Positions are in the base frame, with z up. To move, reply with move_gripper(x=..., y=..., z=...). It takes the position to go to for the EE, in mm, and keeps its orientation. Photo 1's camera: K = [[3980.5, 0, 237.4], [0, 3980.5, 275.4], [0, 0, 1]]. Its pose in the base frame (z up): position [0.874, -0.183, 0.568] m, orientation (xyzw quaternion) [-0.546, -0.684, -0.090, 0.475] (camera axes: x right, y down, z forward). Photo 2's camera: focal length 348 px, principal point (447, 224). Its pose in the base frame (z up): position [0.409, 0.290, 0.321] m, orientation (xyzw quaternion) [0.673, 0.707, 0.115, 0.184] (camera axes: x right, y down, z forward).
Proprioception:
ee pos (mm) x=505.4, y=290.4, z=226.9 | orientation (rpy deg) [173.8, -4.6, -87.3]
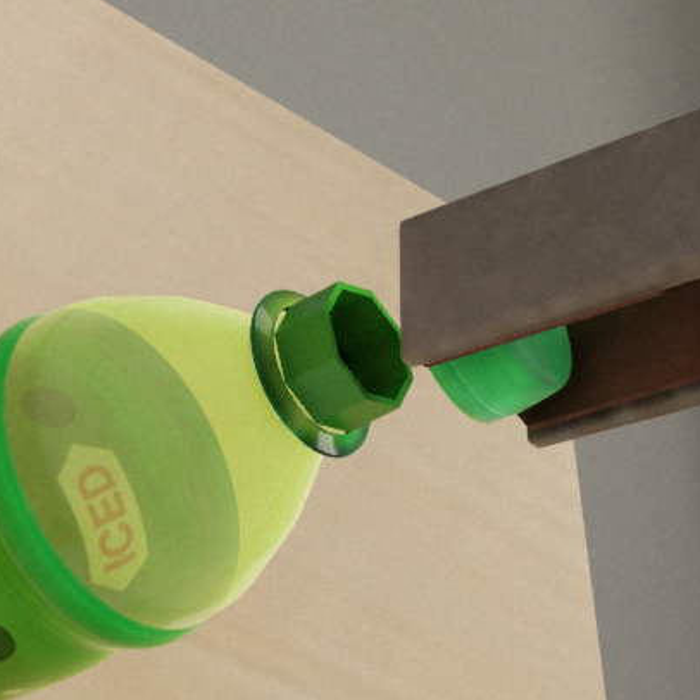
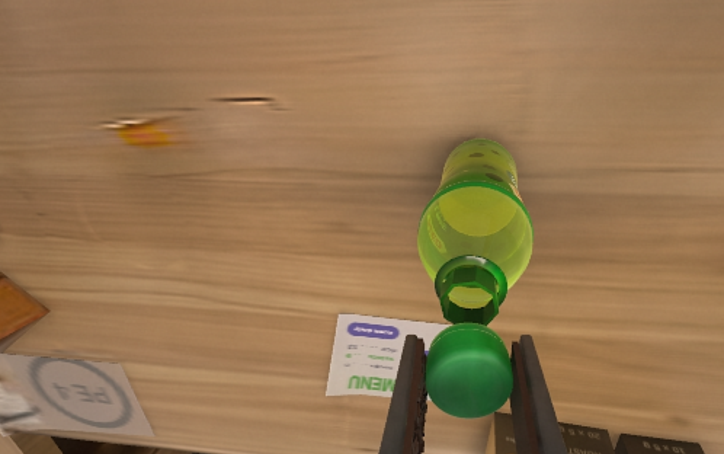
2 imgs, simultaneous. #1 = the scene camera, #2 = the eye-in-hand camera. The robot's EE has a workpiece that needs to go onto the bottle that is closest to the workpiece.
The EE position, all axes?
x=505.4, y=290.4, z=226.9
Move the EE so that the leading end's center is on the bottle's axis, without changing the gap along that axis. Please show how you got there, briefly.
Now at x=505.4, y=290.4, z=226.9
Move by x=-8.6, y=-0.9, z=0.0
x: 505.4 - 8.6 = 496.8
y: 290.4 - 0.9 = 289.5
z: 226.9 + 0.0 = 226.9
Answer: move_gripper(x=496.8, y=289.5, z=226.9)
